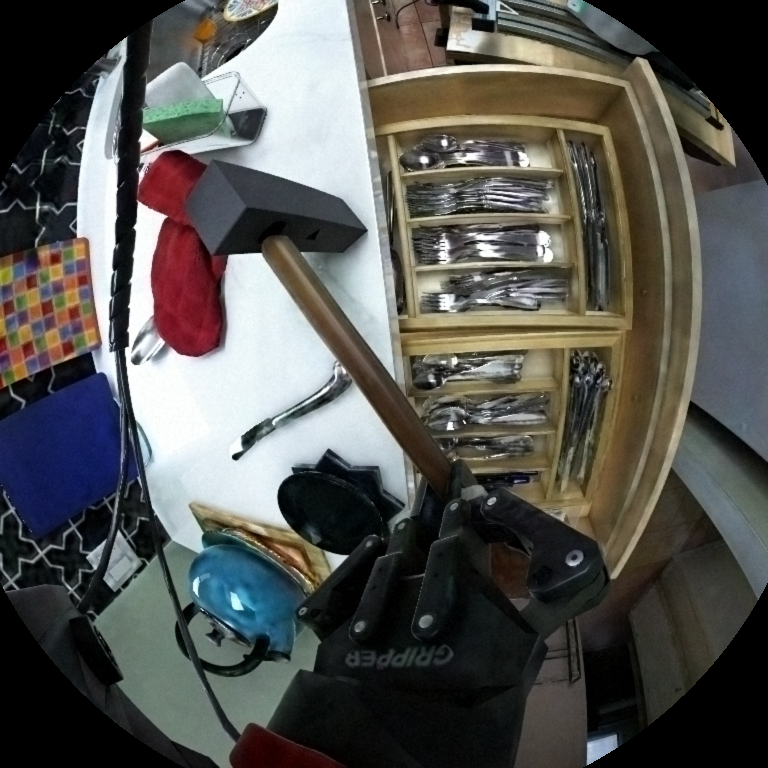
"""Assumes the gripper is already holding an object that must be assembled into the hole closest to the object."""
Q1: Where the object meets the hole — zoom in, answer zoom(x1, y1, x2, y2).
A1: zoom(230, 180, 360, 310)
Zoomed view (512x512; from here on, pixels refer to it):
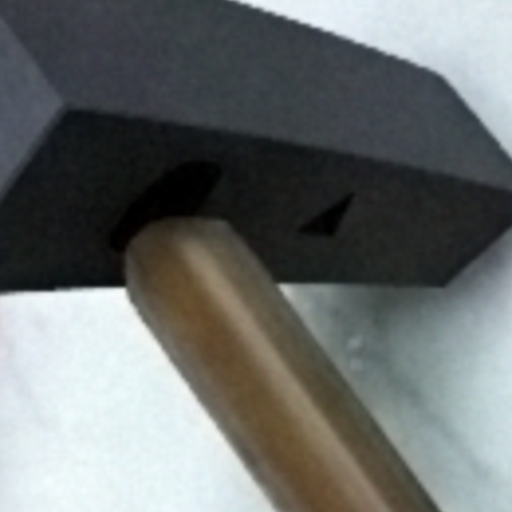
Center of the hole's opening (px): x=165, y=207
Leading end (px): x=162, y=240
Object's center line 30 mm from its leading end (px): x=283, y=407
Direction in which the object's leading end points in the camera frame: [-0.58, -0.80, -0.16]
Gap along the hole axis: 2.6 mm
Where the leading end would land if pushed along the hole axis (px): x=152, y=227
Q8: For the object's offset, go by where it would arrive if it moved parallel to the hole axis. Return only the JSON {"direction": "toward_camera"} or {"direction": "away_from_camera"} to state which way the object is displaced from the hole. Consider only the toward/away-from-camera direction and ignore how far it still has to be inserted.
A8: {"direction": "away_from_camera"}
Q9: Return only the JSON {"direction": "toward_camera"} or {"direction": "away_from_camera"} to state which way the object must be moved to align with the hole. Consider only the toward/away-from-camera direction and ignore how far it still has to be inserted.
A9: {"direction": "toward_camera"}
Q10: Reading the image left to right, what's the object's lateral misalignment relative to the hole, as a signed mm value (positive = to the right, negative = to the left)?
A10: -2.8 mm
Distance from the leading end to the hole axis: 3.9 mm
